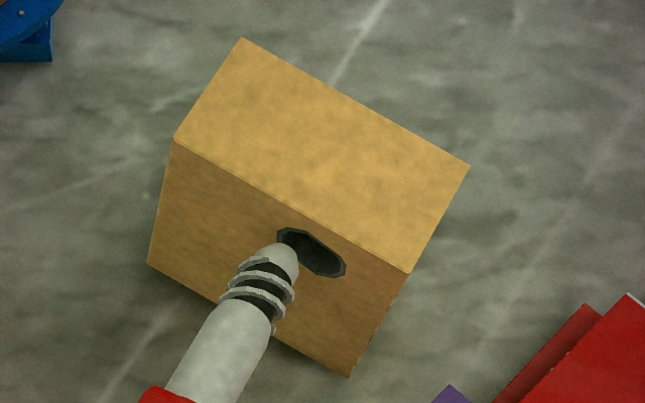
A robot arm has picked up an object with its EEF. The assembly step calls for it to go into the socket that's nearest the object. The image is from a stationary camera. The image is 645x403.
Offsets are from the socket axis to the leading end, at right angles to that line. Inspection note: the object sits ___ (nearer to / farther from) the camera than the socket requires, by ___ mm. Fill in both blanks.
Nearer to, 1.8 mm

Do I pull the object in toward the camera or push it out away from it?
Push it out away from the camera, 1.8 mm.

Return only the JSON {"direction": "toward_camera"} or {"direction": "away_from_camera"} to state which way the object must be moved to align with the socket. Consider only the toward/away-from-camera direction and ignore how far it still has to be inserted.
{"direction": "away_from_camera"}

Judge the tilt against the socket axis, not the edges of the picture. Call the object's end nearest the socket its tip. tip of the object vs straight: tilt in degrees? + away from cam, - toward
+12°

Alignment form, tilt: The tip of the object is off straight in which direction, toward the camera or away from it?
The tip is off straight by 12° away from the camera.

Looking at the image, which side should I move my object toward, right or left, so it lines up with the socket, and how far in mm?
Right, 5.3 mm
